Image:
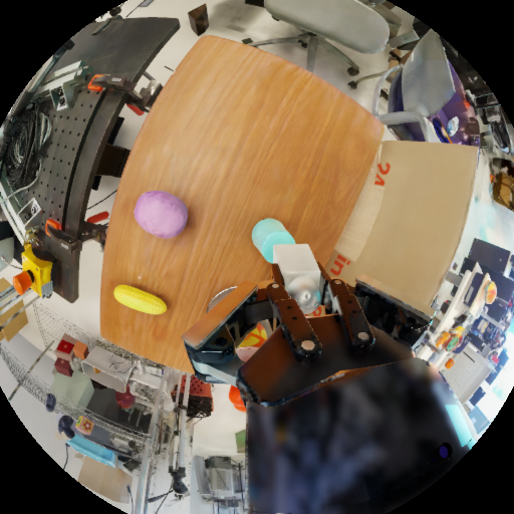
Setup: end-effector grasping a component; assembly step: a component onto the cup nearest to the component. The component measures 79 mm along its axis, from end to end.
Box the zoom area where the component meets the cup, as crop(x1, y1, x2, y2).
crop(240, 200, 360, 320)
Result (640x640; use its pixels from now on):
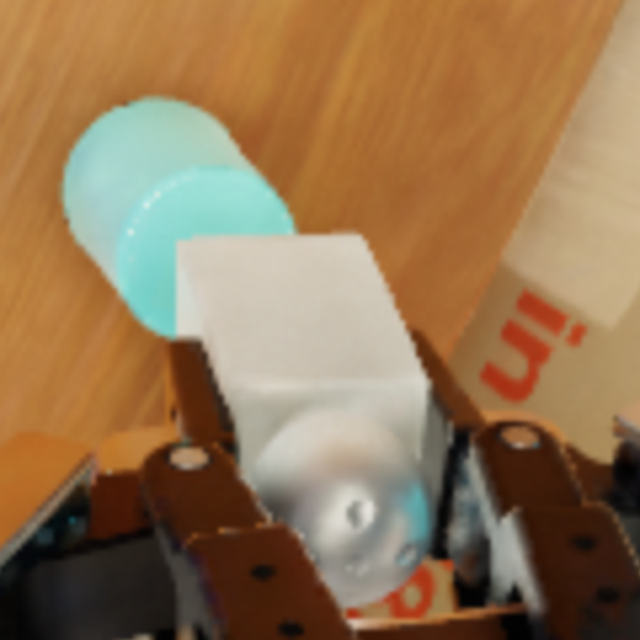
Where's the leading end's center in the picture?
(268, 322)
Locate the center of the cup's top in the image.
(210, 259)
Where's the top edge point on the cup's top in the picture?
(213, 168)
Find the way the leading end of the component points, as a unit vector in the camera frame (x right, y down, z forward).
[0.01, -0.37, 0.93]
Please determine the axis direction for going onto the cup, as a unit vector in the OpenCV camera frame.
[-0.12, -0.32, 0.94]
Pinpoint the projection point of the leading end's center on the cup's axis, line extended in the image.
(237, 292)
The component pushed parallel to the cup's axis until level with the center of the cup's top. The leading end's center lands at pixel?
(239, 287)
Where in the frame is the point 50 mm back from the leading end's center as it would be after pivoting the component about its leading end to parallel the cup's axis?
(360, 435)
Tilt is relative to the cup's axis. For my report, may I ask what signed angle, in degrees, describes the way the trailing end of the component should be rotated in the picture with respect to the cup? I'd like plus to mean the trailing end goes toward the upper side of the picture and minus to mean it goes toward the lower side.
+3°
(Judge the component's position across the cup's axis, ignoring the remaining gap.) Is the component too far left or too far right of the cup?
right
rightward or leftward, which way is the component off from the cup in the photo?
rightward
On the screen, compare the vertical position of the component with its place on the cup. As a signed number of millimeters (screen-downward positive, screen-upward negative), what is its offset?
+6 mm
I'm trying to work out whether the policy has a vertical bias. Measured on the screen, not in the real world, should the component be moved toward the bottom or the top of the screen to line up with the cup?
Top
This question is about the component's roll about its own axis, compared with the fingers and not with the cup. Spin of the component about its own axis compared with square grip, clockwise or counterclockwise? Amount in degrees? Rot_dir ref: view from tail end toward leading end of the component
0°
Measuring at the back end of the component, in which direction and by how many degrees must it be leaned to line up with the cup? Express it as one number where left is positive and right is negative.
-7°
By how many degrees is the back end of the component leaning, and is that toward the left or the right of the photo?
7°, toward the left.
